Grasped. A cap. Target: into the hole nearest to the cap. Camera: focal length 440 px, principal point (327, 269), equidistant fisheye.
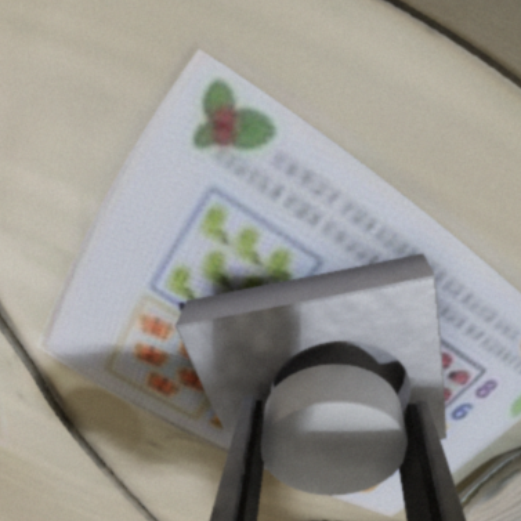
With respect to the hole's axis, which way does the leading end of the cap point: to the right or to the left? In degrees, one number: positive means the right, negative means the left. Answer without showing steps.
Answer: +0.8
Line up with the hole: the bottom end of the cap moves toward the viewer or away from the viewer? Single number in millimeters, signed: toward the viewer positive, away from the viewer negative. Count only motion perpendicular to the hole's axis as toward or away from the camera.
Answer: +5
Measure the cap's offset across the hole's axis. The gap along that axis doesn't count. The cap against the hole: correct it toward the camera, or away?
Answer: toward the camera
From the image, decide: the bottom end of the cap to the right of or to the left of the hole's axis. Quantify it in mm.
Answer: Left, 4 mm
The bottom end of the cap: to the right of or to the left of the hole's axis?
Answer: Left
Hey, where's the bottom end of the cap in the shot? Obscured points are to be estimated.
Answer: (332, 416)
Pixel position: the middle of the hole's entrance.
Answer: (341, 397)
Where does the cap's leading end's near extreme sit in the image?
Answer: (328, 364)
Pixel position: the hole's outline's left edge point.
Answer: (271, 402)
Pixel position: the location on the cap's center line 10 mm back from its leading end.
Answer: (333, 435)
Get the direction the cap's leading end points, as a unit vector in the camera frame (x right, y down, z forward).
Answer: [-0.02, -0.44, 0.90]
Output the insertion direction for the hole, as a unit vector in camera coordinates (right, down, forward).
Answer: [-0.04, -0.44, 0.90]
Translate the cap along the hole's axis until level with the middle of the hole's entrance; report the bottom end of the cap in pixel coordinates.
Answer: (332, 407)
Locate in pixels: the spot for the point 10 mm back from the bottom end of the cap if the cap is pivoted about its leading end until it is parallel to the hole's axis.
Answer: (334, 435)
